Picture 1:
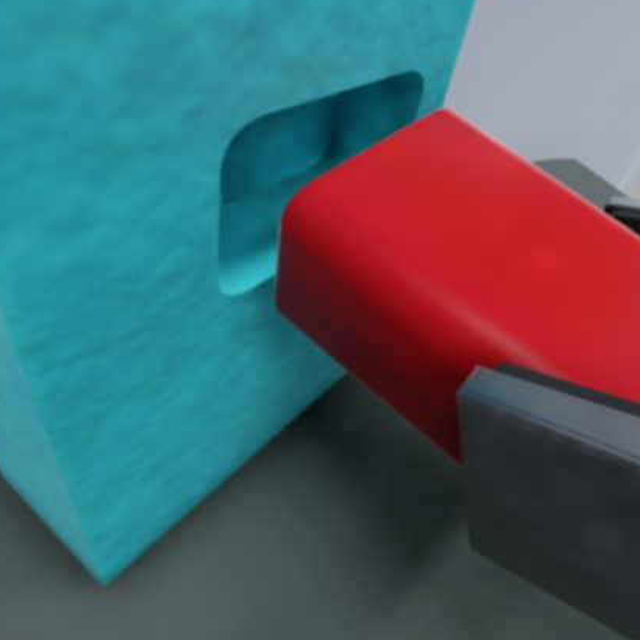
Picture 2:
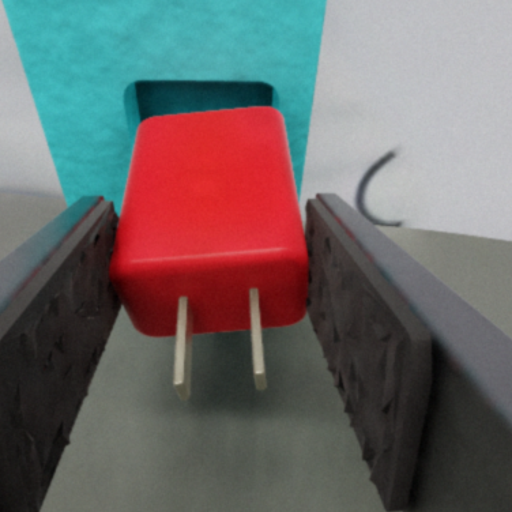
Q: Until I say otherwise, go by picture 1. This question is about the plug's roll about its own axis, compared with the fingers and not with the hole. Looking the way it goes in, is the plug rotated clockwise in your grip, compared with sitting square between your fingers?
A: No
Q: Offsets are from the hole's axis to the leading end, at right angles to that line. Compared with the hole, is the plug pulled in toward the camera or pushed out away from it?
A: Pushed out
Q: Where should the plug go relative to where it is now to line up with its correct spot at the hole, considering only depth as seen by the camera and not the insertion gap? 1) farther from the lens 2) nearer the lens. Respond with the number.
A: 2
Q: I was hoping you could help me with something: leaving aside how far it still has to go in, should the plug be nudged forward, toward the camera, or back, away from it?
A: forward
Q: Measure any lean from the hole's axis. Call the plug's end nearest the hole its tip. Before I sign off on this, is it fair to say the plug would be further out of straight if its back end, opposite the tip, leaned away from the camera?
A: Yes
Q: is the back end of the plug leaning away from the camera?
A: yes
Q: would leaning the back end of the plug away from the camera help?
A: no
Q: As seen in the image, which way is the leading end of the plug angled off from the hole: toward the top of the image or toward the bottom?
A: top
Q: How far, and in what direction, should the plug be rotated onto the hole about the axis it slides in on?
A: 6.6 degrees clockwise
